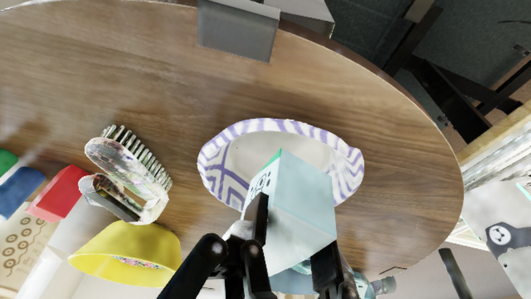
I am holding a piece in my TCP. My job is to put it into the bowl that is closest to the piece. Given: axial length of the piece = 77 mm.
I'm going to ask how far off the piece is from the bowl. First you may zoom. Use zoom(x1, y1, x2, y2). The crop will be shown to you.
zoom(130, 9, 420, 299)
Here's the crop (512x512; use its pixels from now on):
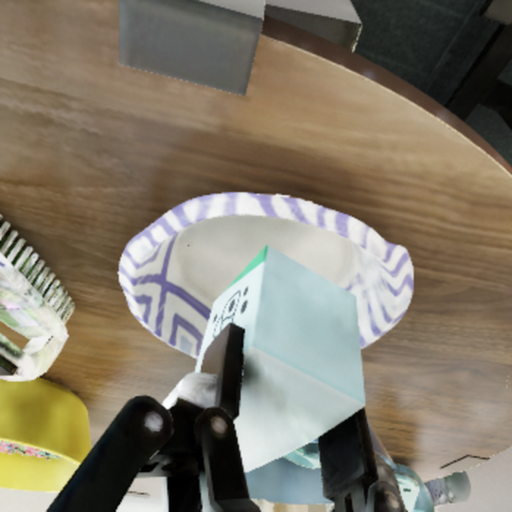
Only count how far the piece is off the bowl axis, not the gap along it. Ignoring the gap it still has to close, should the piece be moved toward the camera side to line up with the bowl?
No
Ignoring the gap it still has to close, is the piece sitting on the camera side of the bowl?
Yes
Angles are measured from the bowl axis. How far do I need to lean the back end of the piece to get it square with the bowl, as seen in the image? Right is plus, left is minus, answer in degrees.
5°
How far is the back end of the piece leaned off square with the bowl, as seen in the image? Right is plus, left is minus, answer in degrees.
-5°
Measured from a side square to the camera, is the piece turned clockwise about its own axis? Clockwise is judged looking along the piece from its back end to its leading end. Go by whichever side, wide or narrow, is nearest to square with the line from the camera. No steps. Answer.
yes
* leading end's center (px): (281, 297)
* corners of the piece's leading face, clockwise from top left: (266, 243), (357, 293), (293, 341), (213, 301)
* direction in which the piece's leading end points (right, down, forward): [0.16, -0.67, 0.73]
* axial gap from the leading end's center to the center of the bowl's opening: 5.1 mm
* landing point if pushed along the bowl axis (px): (281, 289)
